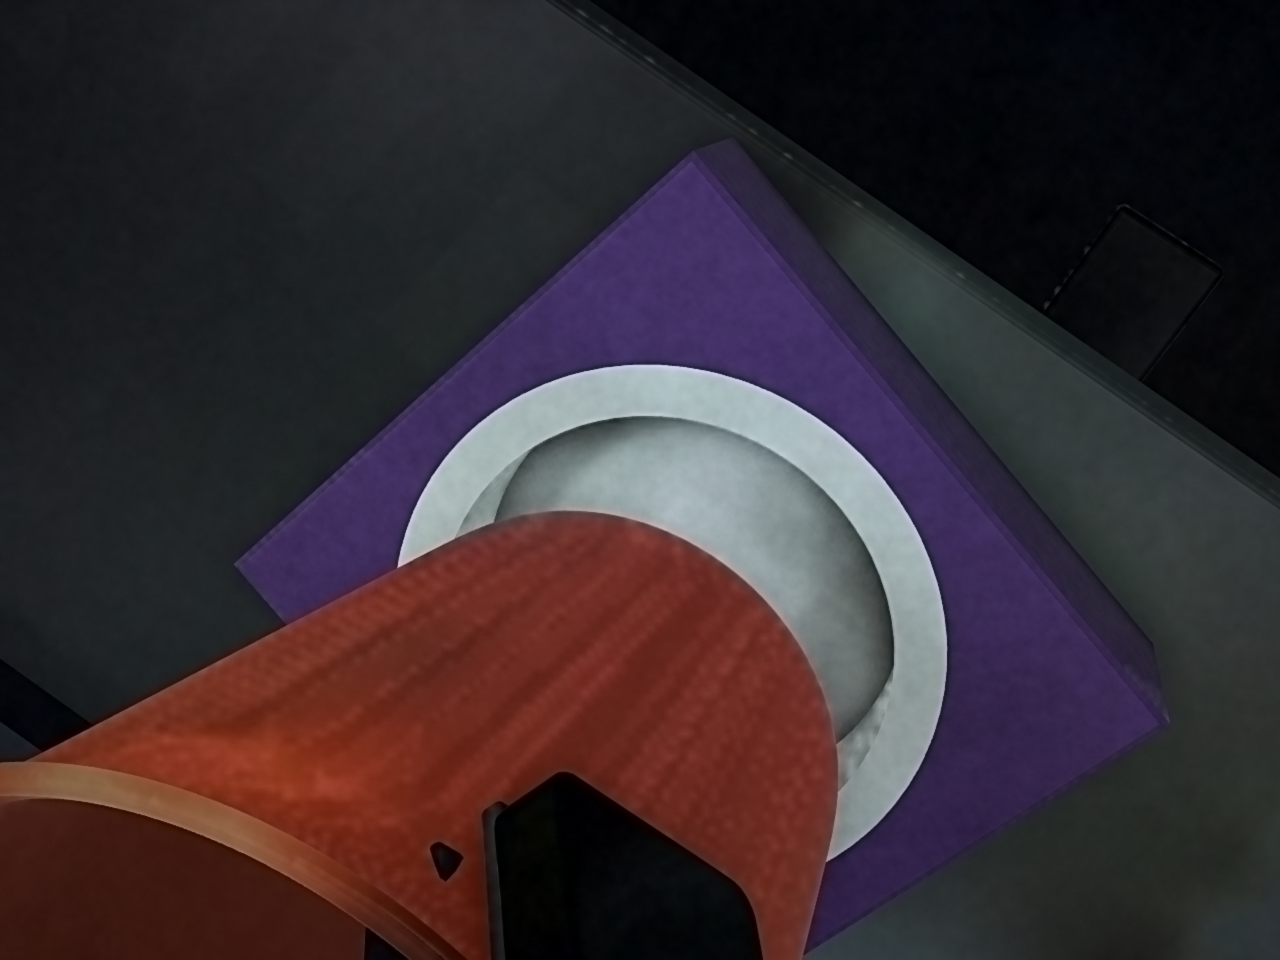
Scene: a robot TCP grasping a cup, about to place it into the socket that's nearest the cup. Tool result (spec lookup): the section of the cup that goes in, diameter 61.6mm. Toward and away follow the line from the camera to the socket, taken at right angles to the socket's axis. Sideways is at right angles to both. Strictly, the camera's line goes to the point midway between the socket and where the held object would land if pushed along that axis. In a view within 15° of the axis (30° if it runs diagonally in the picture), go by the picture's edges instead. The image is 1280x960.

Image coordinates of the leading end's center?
[608, 728]
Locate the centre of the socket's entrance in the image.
[659, 642]
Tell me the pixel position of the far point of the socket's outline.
[555, 814]
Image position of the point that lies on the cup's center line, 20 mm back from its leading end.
[539, 815]
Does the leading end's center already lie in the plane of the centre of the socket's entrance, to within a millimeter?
No
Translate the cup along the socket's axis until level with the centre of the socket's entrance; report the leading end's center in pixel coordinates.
[656, 649]
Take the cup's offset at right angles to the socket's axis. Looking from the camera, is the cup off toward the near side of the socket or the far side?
Far side
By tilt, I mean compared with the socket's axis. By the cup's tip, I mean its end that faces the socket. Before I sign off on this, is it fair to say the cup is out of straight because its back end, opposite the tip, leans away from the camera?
Yes
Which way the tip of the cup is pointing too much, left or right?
It points too much to the right.
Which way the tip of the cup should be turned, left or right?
It should be turned to the left.
